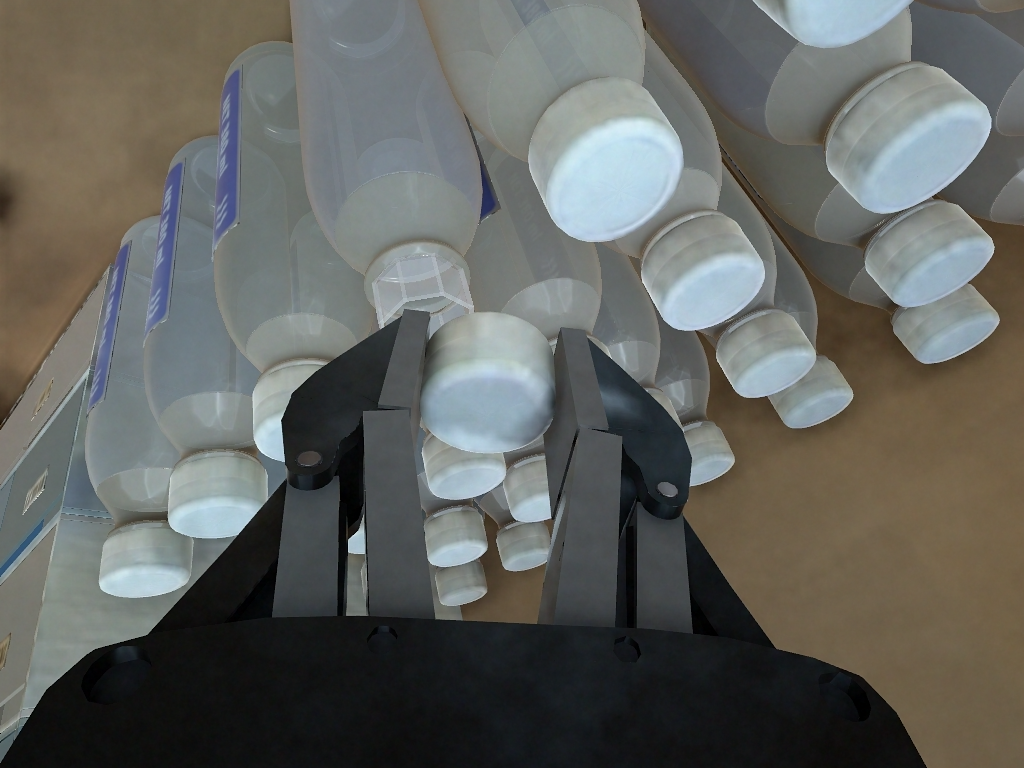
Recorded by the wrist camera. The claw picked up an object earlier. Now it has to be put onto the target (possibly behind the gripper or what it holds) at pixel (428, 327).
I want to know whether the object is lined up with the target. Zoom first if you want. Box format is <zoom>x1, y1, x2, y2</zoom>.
<zoom>340, 180, 660, 500</zoom>
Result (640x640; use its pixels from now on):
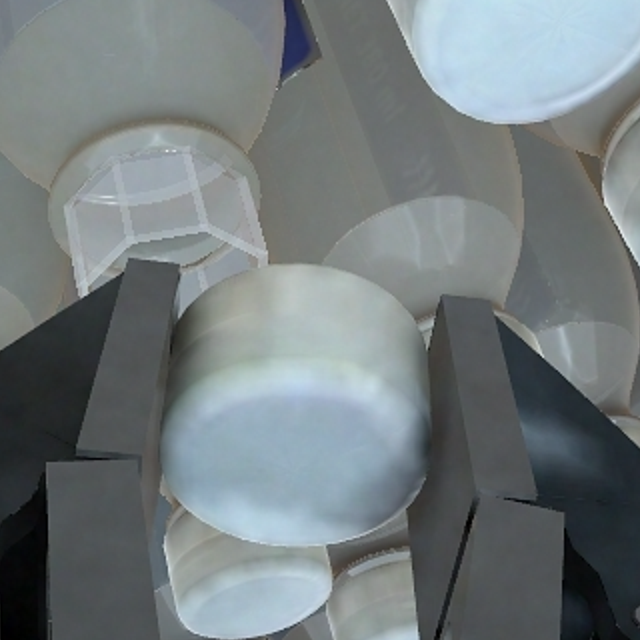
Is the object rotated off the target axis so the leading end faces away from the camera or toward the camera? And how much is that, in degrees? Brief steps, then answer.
If it were straight, the object would be seen about 54° from end-on
It's seen about 44° from end-on
Its rear end leans 54 - 44 = 10° toward the camera, so its leading end points away from the camera
So: Away, 10°
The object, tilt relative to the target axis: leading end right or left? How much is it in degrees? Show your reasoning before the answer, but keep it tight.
Leading end at (298,361)
10 mm back along its center line: (296,420)
If it were straight, that would be at (316,426)
The difference has a component of 18.9 px left
At about 8.35 px/mm, that's 18.9 / 8.35 = 2.3 mm
Its rear end leans asin(2.3 / 10) = 13° that way, so its leading end points right
So: Right, 13°
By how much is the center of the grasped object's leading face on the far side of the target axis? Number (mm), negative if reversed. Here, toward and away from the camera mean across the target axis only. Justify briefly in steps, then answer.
Leading end at (298,361), target at (176,295)
Gap along the axis ≈ 16.8 mm
Pushed straight on, it lands at (269,262)
Its miss has a component of 9.4 px toward the camera
Scale that way ≈ 4.92 px/mm
Offset = 9.4 / 4.92 = 1.9 mm
So: -1.9
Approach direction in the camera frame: [-0.25, -0.80, 0.54]
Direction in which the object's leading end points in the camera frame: [0.00, -0.72, 0.69]
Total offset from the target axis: 13.2 mm
